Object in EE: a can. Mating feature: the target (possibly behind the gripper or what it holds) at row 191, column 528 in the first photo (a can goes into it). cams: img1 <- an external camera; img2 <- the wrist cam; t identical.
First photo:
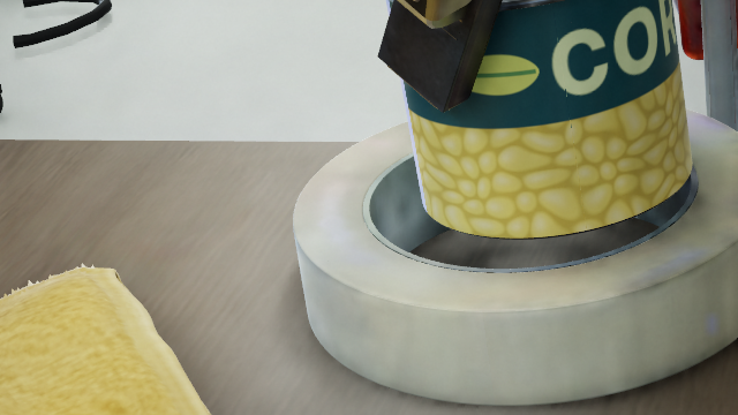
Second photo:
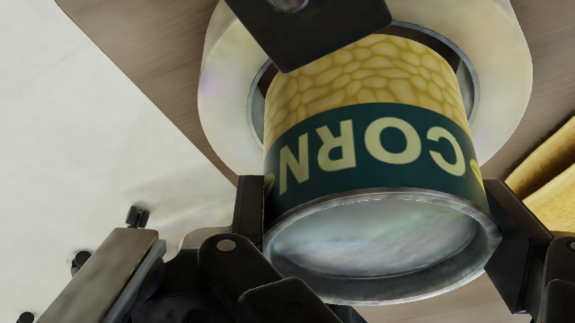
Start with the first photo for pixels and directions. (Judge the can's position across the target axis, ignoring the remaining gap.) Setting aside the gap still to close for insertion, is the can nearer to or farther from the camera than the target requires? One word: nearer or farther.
nearer

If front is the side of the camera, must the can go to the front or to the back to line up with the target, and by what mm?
To the back, 4.3 mm.

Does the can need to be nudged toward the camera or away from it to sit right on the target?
Away from it

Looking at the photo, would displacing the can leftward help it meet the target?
Yes

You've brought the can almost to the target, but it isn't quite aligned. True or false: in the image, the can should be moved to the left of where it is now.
True

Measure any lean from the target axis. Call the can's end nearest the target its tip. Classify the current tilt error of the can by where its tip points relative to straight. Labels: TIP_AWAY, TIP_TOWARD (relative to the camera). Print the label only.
TIP_TOWARD

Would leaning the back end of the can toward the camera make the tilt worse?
No

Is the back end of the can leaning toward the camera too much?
No

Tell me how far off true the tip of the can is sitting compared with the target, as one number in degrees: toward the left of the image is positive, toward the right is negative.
-3°

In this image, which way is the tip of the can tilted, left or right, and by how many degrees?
Right, 3 degrees
